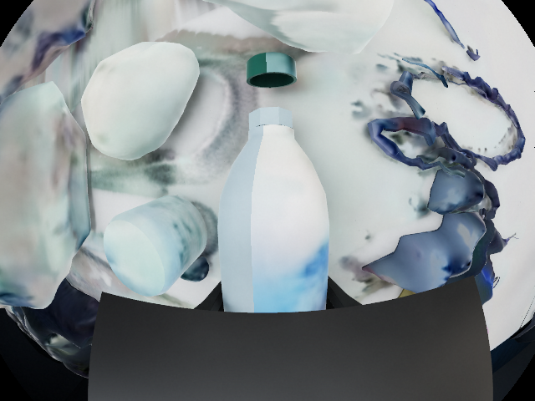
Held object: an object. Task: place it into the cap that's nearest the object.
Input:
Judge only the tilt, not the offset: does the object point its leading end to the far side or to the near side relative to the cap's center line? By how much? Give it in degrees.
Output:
Far side, 11.7 degrees

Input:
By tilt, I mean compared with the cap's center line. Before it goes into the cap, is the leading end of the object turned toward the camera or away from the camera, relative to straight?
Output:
away

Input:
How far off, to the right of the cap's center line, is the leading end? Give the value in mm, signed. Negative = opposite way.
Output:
-1.7

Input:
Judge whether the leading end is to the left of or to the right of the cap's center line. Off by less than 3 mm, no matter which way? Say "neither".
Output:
neither

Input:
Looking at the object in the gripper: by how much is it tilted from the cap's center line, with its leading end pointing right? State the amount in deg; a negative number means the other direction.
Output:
0.7

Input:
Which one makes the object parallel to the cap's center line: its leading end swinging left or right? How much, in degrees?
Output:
Left, 0.7 degrees

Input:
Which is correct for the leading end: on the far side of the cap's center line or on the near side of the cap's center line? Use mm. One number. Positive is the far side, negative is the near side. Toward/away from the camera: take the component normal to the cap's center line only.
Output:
-3.0

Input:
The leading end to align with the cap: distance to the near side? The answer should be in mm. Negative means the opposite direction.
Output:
-3.0

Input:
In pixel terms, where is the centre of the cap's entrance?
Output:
x=271, y=80

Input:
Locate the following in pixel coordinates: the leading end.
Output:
x=270, y=115

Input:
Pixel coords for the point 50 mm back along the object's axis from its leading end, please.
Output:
x=272, y=191

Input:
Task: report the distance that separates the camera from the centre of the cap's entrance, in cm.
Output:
15.1 cm

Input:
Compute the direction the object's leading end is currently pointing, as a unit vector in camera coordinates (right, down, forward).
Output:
[-0.02, -1.00, -0.02]

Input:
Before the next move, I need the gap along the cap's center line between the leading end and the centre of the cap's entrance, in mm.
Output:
25.3 mm

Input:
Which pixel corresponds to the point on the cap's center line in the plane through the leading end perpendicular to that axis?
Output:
x=273, y=115

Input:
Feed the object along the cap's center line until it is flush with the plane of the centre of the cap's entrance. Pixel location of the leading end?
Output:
x=269, y=79
